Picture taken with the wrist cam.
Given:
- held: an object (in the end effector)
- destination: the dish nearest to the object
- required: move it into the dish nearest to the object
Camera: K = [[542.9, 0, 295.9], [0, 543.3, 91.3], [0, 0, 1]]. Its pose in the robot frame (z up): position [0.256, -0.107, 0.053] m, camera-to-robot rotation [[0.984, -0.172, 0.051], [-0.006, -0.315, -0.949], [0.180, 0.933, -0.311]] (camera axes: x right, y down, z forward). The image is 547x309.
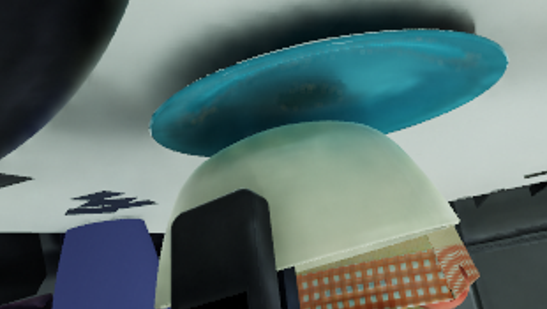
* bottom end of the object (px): (277, 140)
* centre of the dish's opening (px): (331, 111)
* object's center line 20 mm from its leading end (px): (295, 207)
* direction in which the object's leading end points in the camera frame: [-0.26, -0.91, 0.32]
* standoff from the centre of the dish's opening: 4.1 mm
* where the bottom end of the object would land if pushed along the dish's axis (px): (275, 127)
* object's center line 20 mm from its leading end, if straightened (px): (289, 209)

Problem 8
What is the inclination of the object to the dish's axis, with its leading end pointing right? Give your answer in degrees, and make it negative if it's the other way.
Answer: -5

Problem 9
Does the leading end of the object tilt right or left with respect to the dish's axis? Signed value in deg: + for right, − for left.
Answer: -5

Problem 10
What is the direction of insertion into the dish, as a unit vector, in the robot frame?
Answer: [0.00, 0.00, -1.00]

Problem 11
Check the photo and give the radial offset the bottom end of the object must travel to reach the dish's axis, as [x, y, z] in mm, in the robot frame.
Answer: [16.3, 6.5, 0.0]

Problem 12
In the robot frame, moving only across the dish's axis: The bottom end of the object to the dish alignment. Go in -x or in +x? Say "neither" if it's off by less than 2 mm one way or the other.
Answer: +x

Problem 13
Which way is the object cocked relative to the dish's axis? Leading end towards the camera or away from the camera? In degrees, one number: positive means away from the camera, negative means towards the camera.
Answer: 1

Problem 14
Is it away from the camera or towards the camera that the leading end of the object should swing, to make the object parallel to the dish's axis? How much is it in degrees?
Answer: 1 degree towards

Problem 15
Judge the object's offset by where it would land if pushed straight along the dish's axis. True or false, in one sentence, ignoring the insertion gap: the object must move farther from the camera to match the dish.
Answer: False, it must not move farther from the camera.

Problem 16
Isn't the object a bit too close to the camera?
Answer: No

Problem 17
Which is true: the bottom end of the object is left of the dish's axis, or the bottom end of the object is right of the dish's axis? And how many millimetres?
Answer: 16.7 mm left

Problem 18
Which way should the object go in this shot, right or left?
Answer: It should go right.
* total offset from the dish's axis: 17.6 mm
